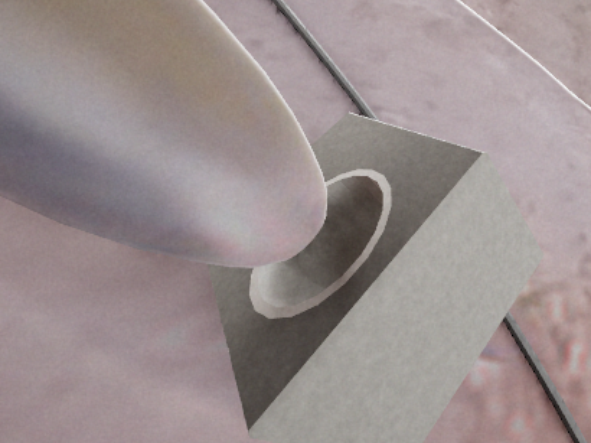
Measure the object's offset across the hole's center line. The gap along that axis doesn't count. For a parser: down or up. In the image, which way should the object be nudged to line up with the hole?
up
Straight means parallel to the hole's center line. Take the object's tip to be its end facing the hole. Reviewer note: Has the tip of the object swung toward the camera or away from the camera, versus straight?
The tip has swung 7° toward the camera.
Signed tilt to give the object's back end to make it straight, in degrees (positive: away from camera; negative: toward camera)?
-7°
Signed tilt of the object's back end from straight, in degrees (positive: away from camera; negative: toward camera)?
+7°
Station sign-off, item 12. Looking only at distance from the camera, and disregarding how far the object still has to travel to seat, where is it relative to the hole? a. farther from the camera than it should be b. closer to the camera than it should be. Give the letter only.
b
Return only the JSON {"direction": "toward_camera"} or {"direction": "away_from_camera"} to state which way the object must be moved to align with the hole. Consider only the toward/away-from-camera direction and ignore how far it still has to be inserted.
{"direction": "away_from_camera"}
